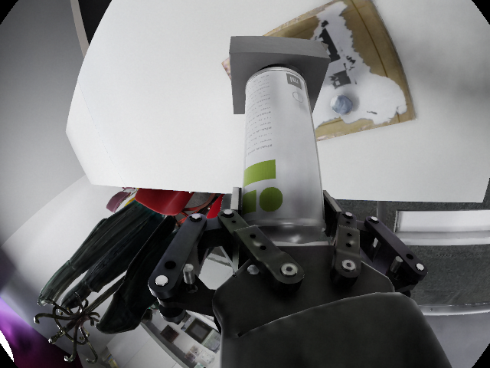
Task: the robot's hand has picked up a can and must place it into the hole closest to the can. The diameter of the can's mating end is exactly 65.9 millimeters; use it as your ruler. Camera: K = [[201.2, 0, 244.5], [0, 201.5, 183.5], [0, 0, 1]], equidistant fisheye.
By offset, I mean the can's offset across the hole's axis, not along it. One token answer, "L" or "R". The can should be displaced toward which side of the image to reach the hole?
R

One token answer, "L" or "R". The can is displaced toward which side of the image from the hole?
L

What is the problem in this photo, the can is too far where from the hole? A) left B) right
A

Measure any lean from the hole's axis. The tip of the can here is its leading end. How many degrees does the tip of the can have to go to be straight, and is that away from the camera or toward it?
3°, away from the camera

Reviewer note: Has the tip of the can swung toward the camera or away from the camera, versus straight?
The tip has swung 3° toward the camera.

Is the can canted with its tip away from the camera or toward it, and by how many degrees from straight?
Tip toward the camera, 3°

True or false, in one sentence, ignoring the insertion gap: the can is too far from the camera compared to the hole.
False, it is not too far from the camera.

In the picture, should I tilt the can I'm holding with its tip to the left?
Yes
